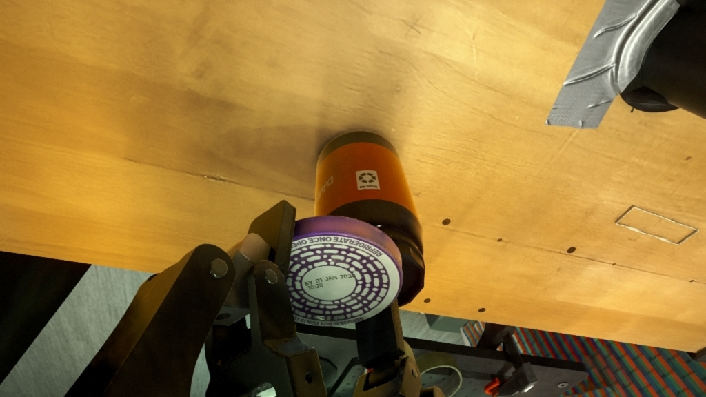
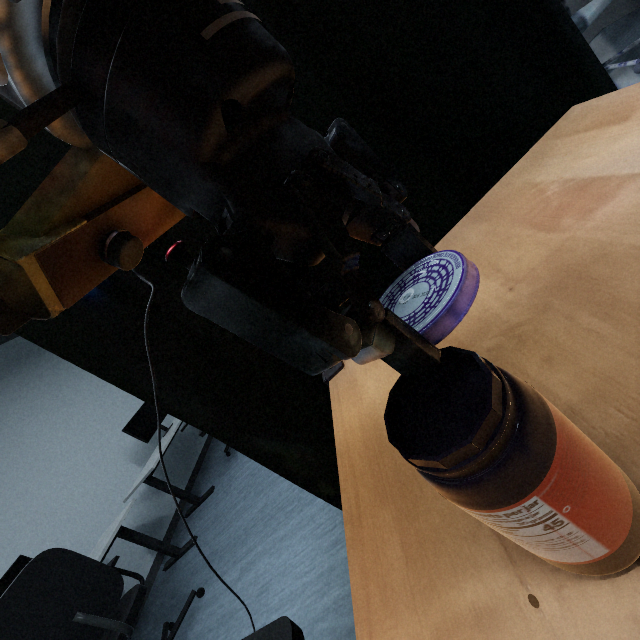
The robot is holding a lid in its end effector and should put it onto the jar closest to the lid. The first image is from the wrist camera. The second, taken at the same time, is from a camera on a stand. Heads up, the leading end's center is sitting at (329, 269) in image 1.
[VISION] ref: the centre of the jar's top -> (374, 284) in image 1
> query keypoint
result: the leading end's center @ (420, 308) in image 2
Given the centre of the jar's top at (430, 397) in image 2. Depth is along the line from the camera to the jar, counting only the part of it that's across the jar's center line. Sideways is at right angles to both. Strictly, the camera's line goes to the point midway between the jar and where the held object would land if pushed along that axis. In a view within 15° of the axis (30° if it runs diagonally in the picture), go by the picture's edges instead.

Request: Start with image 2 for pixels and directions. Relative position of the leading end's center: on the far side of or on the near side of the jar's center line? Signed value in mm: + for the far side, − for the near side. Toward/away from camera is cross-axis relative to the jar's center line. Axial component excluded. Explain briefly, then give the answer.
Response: Image 2: leading end at (420, 308), jar at (430, 397)
Image 1: leading end at (329, 269), jar at (374, 284)
Let g be the gap along the axis, d the offset away from image 2's camera, and s the offset downward in image 2
s ≈ -31.6 mm
In image 2 it looks 30.8 mm out along the axis: 0.74 g + 0.67 d + 0.1 s = 30.8
In image 1 it looks -19.6 mm across the axis (right is positive): -0.96 d - 0.29 s = -19.6
Solving: g = 18.8 mm, d = 30.0 mm
Final answer: 30.0
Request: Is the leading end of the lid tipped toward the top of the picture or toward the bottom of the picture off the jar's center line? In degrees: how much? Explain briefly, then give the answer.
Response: Leading end at (420, 308)
10 mm back along its center line: (408, 297)
If it were straight, that would be at (408, 297)
The difference has a component of 0.3 px toward the bottom of the picture
At about 1.92 px/mm, that's 0.3 / 1.92 = 0.2 mm
Its back end leans asin(0.2 / 10) = 1° that way, so its leading end points toward the top of the picture
Final answer: 1° up
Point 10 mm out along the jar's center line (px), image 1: (375, 299)
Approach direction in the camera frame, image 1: [-0.06, -0.61, 0.79]
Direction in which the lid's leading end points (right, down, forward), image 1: [-0.04, -0.62, 0.78]
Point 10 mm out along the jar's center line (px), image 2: (416, 387)
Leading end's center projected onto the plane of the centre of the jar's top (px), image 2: (442, 327)
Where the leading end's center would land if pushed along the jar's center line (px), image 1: (329, 240)
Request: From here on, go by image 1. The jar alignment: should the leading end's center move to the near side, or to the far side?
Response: Far side
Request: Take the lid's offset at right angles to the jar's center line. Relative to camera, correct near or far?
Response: Far
